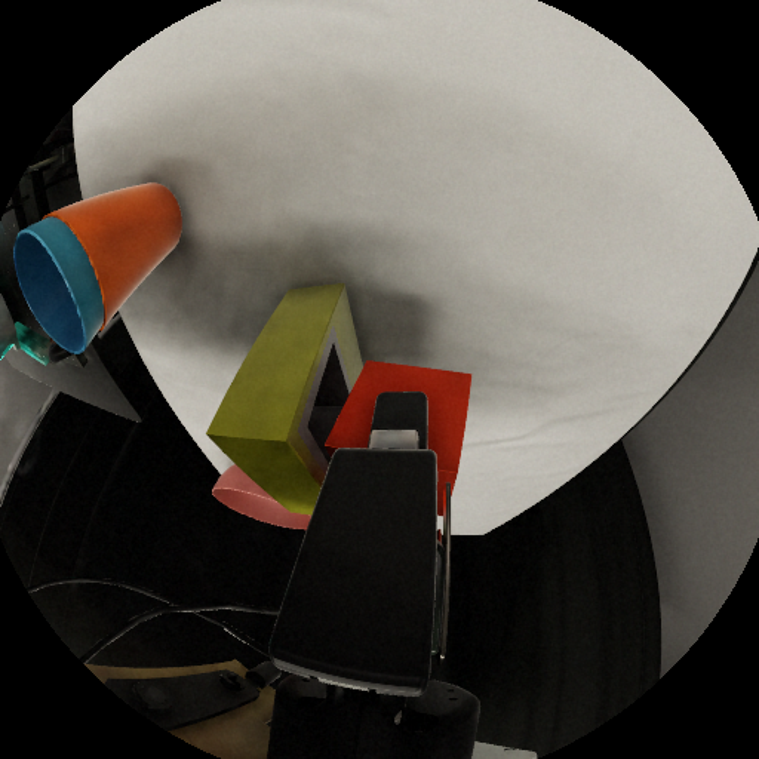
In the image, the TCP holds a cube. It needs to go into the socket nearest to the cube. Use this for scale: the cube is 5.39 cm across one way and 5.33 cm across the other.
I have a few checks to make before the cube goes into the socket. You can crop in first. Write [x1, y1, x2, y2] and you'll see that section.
[260, 240, 590, 570]
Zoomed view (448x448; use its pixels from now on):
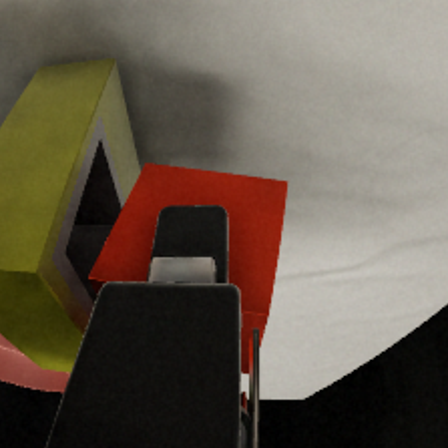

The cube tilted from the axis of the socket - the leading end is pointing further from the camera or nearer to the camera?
further

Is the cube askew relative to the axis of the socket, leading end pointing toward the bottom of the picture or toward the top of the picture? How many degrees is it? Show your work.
Leading end at (132, 258)
50 mm back along its center line: (260, 282)
If it were straight, that would be at (262, 258)
The difference has a component of 23.6 px toward the bottom of the picture
At about 2.67 px/mm, that's 23.6 / 2.67 = 8.8 mm
Its back end leans asin(8.8 / 50) = 10° that way, so its leading end points toward the top of the picture
=> up, 10°

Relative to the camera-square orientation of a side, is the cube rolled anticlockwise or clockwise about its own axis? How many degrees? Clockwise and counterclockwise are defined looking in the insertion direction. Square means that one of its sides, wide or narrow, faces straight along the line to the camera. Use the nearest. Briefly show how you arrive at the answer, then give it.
Across its leading end, its midline runs from (107, 317) to (154, 209)
Square to the camera, that would run from (119, 324) to (146, 193)
So it's rolled about 31° clockwise
=> clockwise, 31°

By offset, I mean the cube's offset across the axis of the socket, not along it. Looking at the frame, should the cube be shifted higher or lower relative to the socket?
Higher

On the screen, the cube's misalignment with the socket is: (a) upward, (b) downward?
(b) downward

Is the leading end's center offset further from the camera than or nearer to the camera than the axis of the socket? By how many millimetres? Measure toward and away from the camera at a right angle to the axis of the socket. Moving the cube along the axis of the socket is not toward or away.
Hard to tell from this view: somewhere between 8.0 mm nearer and 3.0 mm further. A closer look or another angle would help.

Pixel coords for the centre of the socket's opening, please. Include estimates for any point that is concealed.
(103, 235)

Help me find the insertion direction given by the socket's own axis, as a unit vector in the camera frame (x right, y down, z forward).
[-0.99, 0.02, 0.15]

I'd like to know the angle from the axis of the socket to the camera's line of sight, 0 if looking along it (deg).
72°

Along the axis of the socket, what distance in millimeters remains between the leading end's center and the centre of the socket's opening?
11.6 mm

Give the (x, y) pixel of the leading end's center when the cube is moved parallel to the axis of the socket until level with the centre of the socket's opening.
(104, 258)
